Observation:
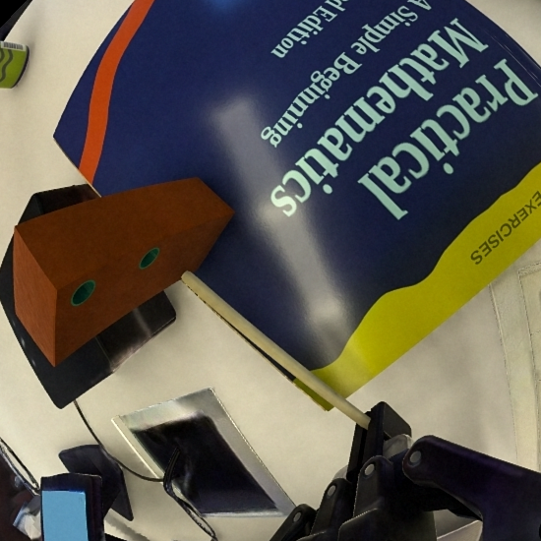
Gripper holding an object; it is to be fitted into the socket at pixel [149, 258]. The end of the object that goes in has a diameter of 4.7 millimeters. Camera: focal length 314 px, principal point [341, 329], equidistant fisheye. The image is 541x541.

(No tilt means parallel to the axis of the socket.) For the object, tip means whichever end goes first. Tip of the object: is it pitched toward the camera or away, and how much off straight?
Toward, 3°
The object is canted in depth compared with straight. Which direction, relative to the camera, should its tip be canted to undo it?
Away from the camera
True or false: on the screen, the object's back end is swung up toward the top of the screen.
True
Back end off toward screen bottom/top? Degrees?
Toward screen top, 3°
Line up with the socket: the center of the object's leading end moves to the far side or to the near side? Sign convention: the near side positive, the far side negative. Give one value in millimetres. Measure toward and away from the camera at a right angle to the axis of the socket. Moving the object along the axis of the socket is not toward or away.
19.9
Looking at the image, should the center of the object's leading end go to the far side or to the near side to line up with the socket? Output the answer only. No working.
Near side
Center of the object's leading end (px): [184, 274]
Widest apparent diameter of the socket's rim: 24 px
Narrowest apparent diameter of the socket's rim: 9 px
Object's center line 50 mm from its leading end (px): [287, 361]
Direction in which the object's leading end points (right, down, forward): [-0.73, -0.64, -0.26]
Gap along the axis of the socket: 6.2 mm
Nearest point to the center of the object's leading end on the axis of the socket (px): [162, 271]
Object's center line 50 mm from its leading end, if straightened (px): [284, 368]
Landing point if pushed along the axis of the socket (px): [173, 263]
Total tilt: 4 degrees
